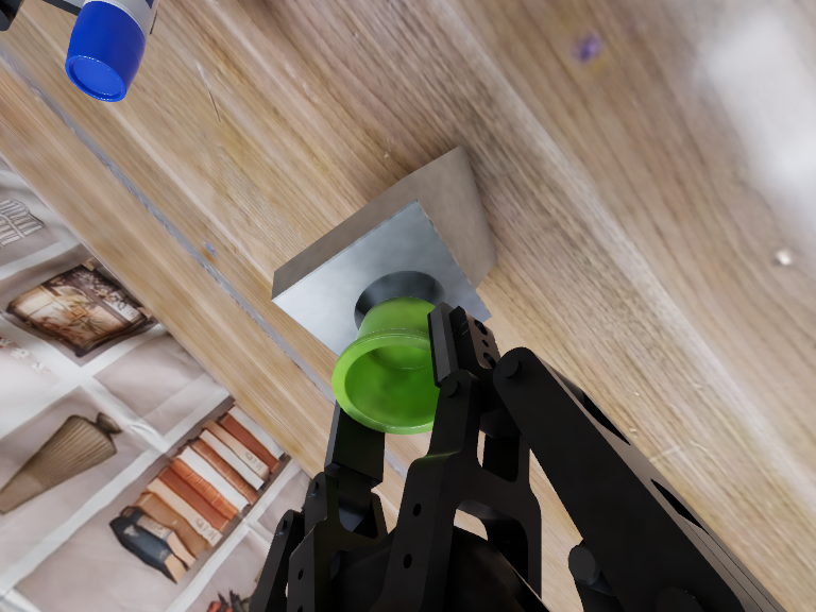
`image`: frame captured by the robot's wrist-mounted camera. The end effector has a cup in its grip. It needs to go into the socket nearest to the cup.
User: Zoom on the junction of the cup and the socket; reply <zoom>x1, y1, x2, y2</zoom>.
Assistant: <zoom>340, 210, 530, 400</zoom>
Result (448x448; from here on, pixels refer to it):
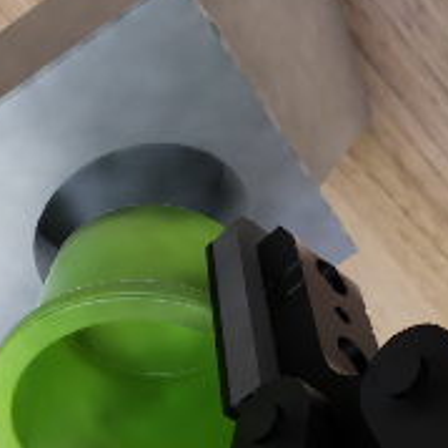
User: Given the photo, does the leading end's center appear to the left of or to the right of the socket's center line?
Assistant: left
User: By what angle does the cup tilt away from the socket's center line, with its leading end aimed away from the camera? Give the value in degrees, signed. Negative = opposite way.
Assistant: 8
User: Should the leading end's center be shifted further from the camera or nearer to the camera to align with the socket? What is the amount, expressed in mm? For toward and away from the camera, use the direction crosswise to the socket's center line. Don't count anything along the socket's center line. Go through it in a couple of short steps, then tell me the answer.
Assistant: Leading end at (154,292), socket at (145,240)
Gap along the axis ≈ 8.9 mm
Pushed straight in, it lands at (144,263)
Its miss has a component of 21.5 px further from the camera
Scale that way ≈ 3.89 px/mm
Offset = 21.5 / 3.89 = 5.5 mm
Answer: nearer, 5.5 mm
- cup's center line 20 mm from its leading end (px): (148,362)
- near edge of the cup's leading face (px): (127,203)
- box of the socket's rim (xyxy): [33, 143, 252, 324]
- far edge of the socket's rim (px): (172,316)
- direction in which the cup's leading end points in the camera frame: [0.05, -0.54, 0.84]
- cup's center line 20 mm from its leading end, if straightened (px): (179,366)
